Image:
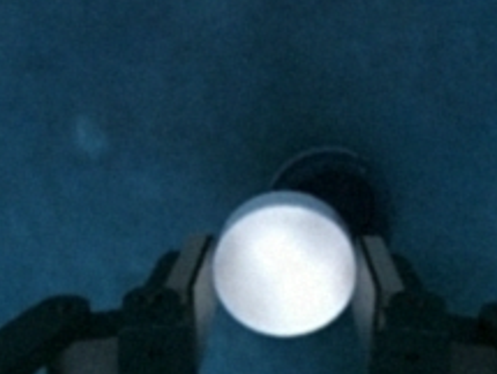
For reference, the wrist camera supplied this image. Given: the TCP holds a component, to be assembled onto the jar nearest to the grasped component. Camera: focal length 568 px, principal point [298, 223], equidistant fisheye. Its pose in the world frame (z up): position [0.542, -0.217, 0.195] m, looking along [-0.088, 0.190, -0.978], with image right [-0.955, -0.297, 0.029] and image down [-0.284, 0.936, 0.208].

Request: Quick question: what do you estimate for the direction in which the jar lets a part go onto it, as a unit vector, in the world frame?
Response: [0.00, 0.00, -1.00]
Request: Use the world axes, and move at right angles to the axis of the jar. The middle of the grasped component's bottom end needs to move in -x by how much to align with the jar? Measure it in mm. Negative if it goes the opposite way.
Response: 11
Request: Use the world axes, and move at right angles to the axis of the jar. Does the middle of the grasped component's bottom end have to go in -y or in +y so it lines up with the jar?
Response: -y
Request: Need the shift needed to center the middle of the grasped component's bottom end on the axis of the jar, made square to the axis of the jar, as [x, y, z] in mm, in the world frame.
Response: [-11.3, -12.7, 0.0]
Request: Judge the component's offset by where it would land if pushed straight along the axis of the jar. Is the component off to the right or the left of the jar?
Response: It's off to the left.
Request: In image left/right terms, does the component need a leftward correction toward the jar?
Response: No
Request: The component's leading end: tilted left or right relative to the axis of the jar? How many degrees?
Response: right, 1 degree
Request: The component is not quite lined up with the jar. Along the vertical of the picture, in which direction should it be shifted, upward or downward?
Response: Upward
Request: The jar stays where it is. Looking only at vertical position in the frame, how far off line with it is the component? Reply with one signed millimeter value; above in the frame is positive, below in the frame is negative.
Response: -9 mm
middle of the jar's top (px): [334, 224]
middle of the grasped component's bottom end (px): [285, 256]
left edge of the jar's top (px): [272, 224]
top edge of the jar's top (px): [335, 163]
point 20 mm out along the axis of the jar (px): [341, 240]
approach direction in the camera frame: [-0.03, -0.21, 0.98]
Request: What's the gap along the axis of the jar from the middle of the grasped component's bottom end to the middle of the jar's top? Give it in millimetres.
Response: Unclear from nearly end-on: about 0 to 6 mm. A side view would help.
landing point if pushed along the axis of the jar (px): [285, 253]
